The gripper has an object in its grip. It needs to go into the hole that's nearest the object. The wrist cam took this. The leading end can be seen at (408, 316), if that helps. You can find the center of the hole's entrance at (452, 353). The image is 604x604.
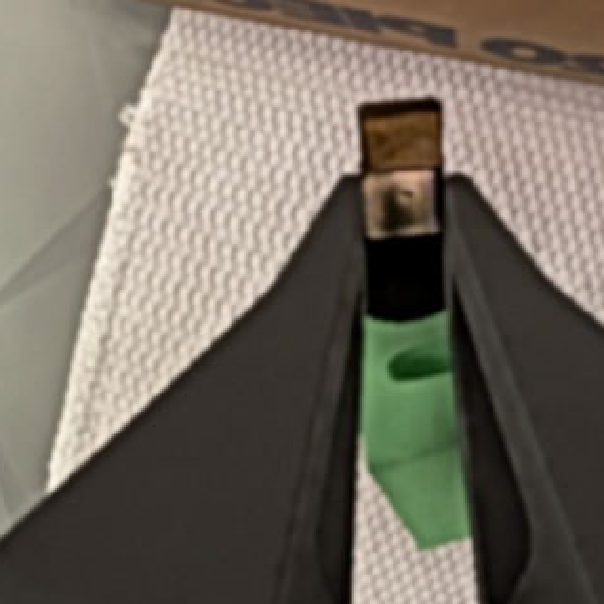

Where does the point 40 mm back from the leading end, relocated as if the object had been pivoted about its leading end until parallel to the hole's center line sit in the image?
(326, 115)
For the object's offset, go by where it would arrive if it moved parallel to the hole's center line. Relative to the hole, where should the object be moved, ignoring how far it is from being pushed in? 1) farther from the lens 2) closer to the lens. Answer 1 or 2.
2
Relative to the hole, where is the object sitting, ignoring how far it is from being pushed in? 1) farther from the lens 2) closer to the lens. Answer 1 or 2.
1
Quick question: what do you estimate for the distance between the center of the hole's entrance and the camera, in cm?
12.4 cm
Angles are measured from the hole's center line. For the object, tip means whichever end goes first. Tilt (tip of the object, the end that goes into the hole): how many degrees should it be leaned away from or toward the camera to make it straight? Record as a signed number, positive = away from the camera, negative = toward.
-5°
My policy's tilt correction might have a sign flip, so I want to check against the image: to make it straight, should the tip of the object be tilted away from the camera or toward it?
The tip should be tilted toward the camera.
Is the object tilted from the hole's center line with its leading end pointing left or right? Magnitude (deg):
Left, 14°
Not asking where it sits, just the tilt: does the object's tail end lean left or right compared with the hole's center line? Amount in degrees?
Right, 14°
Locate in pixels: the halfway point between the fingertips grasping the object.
(404, 203)
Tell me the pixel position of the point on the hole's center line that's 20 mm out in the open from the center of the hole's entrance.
(419, 266)
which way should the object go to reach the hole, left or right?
right
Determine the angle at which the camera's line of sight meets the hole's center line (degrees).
44°
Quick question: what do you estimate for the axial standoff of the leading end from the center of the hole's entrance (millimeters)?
5.9 mm
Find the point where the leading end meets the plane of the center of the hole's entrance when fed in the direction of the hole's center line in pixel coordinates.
(418, 339)
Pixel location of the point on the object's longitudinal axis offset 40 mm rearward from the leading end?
(400, 108)
